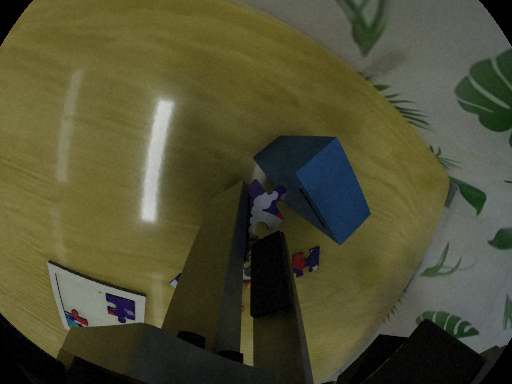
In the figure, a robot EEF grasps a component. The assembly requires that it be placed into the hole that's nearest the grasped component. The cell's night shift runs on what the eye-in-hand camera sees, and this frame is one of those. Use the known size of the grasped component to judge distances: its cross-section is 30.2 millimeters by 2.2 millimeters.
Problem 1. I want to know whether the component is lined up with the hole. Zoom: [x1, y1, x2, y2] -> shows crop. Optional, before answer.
[200, 120, 360, 280]
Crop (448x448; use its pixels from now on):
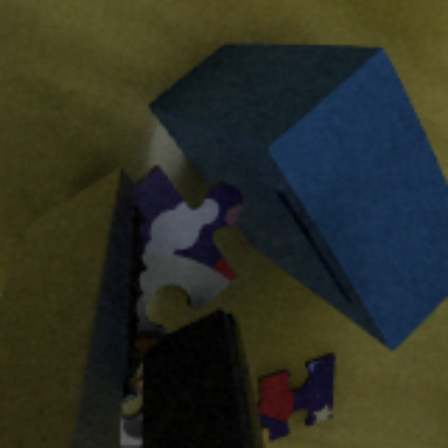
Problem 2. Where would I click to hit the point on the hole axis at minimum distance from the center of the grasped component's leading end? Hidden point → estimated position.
(304, 260)
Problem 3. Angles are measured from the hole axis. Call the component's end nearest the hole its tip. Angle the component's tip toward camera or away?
toward
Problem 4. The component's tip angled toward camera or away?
away
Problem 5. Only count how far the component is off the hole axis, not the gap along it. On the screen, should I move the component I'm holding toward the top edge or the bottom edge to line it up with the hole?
bottom
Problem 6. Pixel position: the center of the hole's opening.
(316, 249)
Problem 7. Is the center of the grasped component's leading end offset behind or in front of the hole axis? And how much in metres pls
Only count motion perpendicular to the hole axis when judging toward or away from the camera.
Unclear from this view: probably between 0.003 m behind and 0.013 m behind. A closer look or another angle would help.
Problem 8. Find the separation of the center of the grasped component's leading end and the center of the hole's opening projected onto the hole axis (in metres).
0.003
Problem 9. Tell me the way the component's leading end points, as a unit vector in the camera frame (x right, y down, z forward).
[0.76, -0.64, 0.14]
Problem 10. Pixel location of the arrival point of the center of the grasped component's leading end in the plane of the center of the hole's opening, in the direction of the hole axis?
(249, 180)
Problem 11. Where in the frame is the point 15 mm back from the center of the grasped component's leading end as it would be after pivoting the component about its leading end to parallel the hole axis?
(181, 238)
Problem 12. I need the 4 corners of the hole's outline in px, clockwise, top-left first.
(272, 187), (282, 192), (354, 304), (343, 297)
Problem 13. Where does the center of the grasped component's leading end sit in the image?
(237, 190)
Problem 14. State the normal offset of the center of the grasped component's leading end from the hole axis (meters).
0.020
